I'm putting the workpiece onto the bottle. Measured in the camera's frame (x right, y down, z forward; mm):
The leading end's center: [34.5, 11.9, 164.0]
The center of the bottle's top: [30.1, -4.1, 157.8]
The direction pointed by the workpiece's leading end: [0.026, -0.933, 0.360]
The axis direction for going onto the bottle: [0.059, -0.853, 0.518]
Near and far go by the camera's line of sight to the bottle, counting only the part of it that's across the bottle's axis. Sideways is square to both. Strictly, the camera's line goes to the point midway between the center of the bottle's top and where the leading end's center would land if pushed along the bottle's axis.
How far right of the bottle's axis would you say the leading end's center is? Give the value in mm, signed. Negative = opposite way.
2

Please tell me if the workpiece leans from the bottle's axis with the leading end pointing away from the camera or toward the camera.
Toward

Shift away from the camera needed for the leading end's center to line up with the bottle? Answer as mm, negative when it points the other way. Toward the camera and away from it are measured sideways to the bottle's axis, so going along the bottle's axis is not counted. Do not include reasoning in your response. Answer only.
-14
